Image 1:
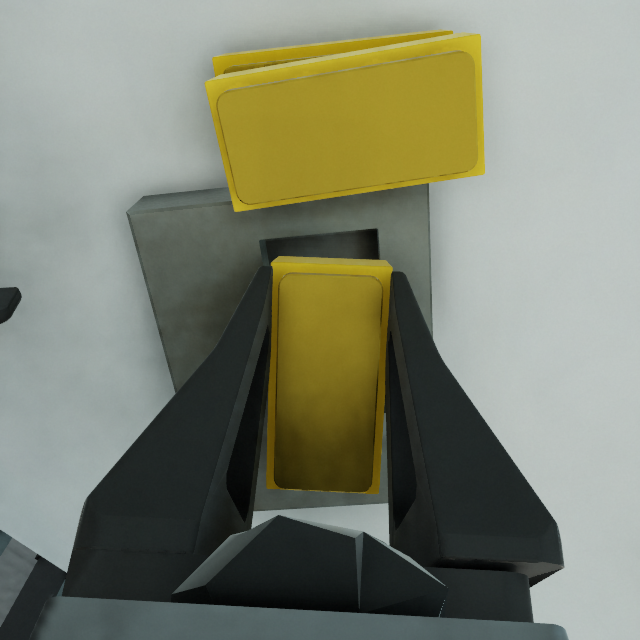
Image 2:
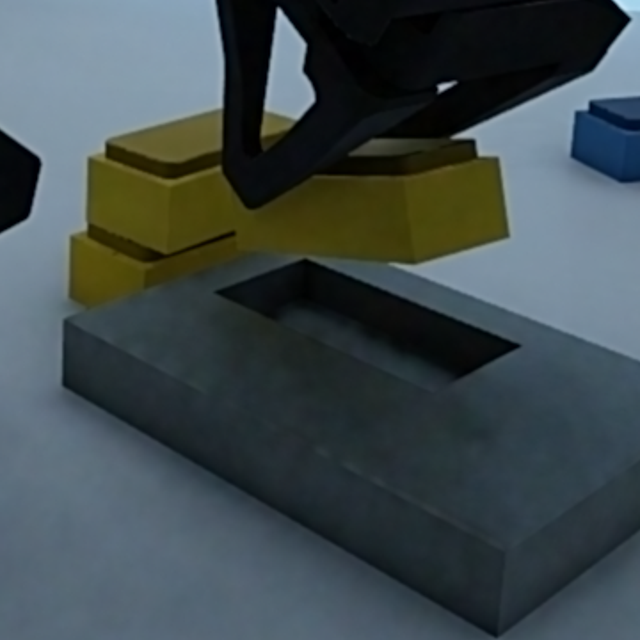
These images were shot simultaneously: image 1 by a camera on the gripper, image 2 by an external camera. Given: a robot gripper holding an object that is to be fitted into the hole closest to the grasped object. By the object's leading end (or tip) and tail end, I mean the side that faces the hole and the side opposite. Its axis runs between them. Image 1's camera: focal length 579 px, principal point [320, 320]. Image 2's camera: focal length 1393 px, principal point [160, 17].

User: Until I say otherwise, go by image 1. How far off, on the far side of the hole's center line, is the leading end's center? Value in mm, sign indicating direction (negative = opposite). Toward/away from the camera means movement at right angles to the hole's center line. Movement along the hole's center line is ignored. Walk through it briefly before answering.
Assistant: Image 1: leading end at [327, 363], hole at [329, 332]
Image 2: leading end at [367, 244], hole at [362, 318]
Let g be the gap along the axis, d the offset away from image 1's camera, and s the offset to the right in image 1
s ≈ -0.2 mm
In image 1 it looks 9.4 mm out along the axis: 0.48 g + 0.88 d = 9.4
In image 2 it looks 17.7 mm out along the axis: 0.91 g - 0.29 d + 0.29 s = 17.7
Solving: g = 19.5 mm, d = 0.0 mm
So: 0.0
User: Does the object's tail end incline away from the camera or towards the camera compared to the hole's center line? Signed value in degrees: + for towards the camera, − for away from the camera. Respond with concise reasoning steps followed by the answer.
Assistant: If it were straight, the object would be seen about 32° from end-on
It's seen about 15° from end-on
Its tail end leans 32 - 15 = 17° towards the camera, so its leading end points away from the camera
So: 17
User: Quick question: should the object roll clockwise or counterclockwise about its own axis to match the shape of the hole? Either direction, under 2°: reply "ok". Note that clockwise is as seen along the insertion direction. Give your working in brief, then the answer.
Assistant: Across its leading end, its midline runs from [275, 361] to [380, 366]
Matched to the hole, that would run from [275, 368] to [380, 358]
So it's rolled about 8° clockwise
So: Counterclockwise
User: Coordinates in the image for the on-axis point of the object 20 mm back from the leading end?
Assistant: [326, 383]
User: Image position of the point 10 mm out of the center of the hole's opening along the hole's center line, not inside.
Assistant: [329, 347]
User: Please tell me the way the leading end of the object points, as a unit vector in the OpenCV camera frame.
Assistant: [0.03, -0.19, 0.98]
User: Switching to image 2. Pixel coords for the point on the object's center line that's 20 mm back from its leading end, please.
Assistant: [356, 163]
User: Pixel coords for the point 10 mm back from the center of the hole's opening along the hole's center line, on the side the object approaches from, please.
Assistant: [365, 280]
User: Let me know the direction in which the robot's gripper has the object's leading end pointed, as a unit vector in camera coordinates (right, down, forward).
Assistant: [0.13, 0.99, -0.01]
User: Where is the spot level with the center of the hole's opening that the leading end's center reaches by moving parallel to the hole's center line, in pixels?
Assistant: [361, 318]
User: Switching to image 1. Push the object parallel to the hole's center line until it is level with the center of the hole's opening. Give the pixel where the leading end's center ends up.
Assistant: [328, 332]
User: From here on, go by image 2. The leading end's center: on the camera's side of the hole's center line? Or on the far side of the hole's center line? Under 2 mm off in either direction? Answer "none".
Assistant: none
